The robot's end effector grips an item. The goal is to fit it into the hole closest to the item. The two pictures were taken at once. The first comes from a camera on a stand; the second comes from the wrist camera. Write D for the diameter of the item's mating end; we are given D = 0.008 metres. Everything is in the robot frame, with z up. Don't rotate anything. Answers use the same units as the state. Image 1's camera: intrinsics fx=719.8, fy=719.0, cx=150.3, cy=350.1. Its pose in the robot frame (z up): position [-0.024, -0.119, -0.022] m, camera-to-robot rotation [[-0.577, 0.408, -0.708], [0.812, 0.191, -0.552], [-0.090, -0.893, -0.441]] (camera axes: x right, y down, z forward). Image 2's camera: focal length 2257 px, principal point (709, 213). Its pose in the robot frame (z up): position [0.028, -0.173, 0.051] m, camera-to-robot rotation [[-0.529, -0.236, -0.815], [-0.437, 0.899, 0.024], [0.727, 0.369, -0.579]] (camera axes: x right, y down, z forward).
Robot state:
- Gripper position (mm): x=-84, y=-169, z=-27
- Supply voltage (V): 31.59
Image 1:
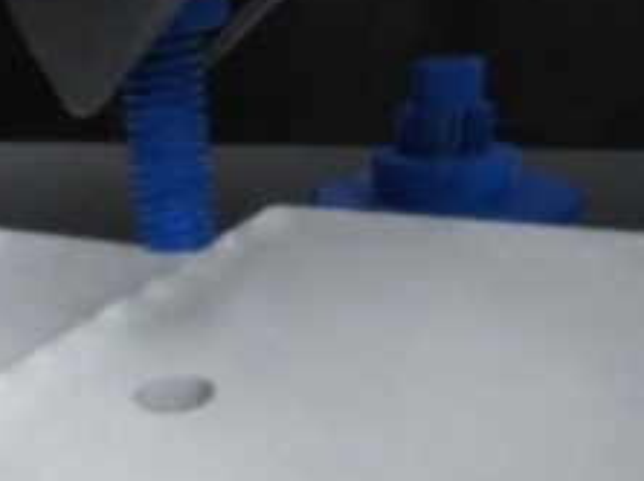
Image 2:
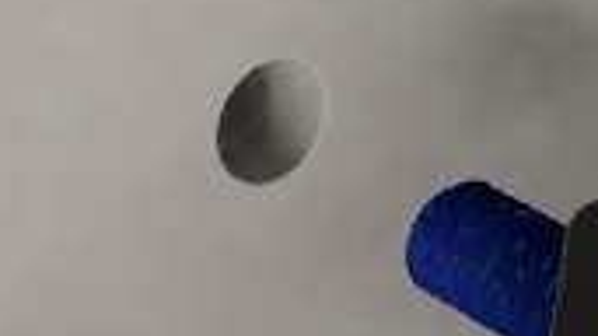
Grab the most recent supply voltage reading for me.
31.59 V
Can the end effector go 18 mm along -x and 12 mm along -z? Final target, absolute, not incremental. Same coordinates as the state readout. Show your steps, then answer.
Now at x=-84, y=-169, z=-27
Move by x=-18, y=0, z=-12
x: -84 - 18 = -102
y: -169 + 0 = -169
z: -27 - 12 = -39
=> x=-102, y=-169, z=-39
